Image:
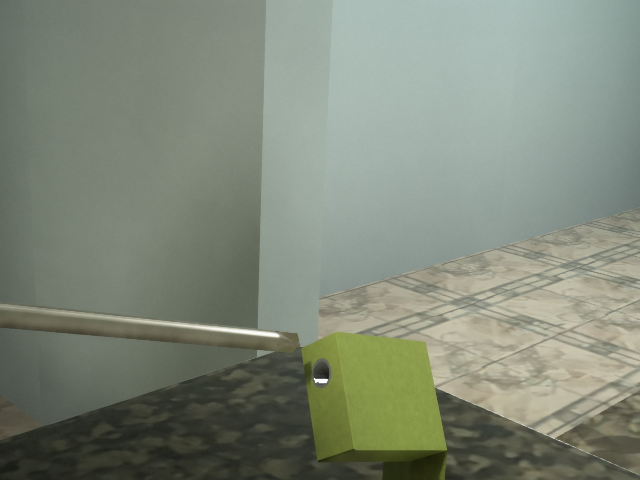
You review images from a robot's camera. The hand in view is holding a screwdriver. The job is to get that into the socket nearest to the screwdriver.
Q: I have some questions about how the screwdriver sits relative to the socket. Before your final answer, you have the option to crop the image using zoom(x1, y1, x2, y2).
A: zoom(220, 270, 380, 430)
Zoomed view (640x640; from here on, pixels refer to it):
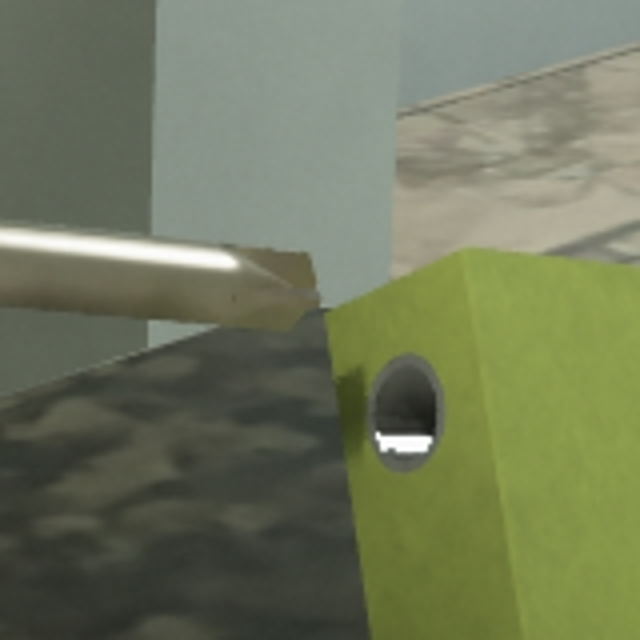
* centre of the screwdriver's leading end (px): (311, 292)
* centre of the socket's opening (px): (405, 413)
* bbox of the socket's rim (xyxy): [374, 365, 437, 461]
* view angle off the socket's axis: 48.2 degrees
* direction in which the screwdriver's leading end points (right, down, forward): [0.74, 0.15, 0.66]
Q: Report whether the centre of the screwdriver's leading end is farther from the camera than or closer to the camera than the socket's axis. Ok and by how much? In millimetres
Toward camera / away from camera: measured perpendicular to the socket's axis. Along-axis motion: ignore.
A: farther, 3 mm
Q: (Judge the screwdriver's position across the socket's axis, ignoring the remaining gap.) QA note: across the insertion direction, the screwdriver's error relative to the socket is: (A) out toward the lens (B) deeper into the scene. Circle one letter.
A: B
